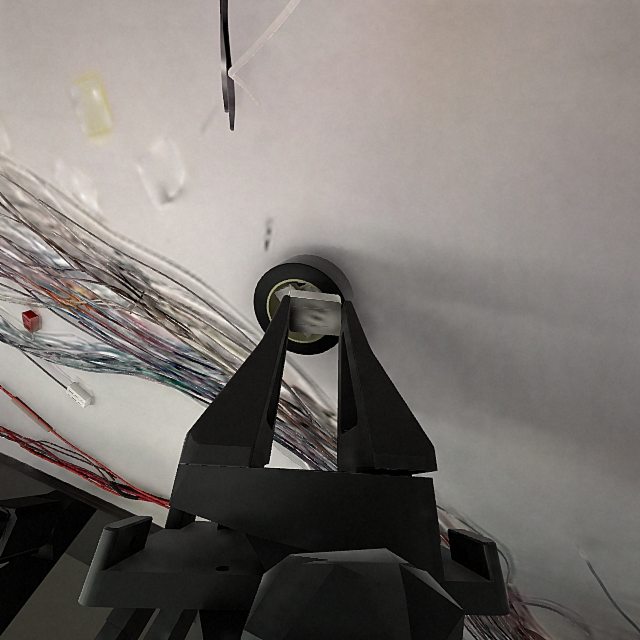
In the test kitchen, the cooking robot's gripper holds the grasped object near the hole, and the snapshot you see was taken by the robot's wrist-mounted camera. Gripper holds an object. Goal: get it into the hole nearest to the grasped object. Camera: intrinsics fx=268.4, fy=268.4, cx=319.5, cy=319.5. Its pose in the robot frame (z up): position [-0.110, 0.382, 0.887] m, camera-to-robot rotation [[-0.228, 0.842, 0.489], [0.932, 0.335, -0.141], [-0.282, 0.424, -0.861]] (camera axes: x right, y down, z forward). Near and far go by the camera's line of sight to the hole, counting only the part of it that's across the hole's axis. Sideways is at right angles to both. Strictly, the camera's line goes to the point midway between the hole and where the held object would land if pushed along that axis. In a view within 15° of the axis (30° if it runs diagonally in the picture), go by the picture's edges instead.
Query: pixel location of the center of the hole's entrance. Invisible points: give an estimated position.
(298, 312)
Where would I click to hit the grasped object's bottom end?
(316, 309)
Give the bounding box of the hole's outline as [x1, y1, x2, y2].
[268, 281, 329, 341]
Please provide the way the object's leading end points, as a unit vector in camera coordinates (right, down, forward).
[-0.01, -0.52, 0.86]
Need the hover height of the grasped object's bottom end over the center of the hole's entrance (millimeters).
5.7
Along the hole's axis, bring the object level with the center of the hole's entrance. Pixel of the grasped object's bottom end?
(319, 305)
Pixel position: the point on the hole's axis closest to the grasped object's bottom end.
(294, 316)
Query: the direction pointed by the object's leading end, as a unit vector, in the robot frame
[-0.01, -0.30, -0.95]
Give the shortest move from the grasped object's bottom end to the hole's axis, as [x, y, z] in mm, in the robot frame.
[9.1, -10.6, 0.0]
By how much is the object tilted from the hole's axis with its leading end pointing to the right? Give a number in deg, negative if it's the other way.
-16
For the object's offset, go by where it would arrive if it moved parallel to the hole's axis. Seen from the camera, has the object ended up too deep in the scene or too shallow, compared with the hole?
Too shallow
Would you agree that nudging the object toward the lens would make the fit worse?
Yes
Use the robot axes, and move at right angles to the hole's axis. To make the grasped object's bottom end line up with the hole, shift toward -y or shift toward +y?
-y
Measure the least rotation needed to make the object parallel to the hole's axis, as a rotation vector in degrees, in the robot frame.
[17, -1, 0]
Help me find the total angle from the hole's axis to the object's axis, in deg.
17
